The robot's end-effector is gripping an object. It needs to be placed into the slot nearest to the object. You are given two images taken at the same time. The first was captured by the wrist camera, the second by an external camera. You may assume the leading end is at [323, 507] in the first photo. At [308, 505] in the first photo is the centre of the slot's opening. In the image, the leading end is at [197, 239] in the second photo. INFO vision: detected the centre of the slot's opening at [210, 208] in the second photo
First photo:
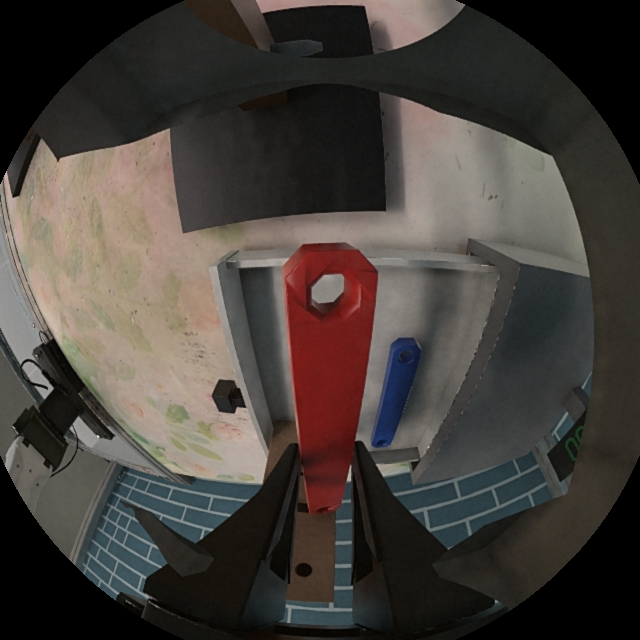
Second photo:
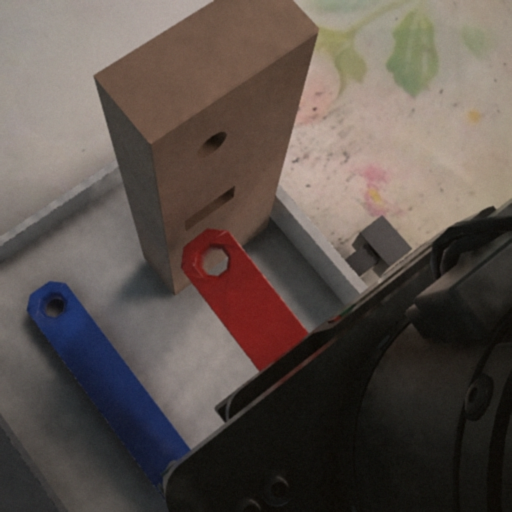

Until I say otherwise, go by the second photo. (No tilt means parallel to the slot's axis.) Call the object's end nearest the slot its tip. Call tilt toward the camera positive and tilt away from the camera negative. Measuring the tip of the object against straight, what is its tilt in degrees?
+1.6°

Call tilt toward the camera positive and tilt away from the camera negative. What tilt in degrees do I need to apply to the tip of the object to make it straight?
-1.6°

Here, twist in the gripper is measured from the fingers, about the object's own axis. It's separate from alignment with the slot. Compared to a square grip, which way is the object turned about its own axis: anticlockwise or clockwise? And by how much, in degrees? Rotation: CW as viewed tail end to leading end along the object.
Anticlockwise, 14.8°

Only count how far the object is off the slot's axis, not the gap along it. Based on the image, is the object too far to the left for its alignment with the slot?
Yes

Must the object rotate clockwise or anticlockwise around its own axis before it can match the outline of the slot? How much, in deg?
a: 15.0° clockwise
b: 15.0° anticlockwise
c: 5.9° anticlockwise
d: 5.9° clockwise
a

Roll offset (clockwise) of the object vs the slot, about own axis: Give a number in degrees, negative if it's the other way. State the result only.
-15.0

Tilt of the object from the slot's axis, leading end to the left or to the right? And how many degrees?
Right, 1.4°

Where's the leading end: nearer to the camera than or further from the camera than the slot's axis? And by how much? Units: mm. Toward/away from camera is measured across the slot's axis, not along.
Nearer, 5.0 mm
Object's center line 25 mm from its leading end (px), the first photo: [324, 496]
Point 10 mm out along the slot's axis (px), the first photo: [307, 502]
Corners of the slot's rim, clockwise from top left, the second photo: [184, 221], [235, 185], [233, 197], [185, 231]
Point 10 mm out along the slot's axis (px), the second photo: [227, 230]
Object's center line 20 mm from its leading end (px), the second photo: [233, 286]
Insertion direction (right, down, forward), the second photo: [-0.63, -0.76, 0.19]
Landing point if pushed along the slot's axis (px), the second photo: [184, 223]
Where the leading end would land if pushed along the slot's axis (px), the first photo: [323, 509]
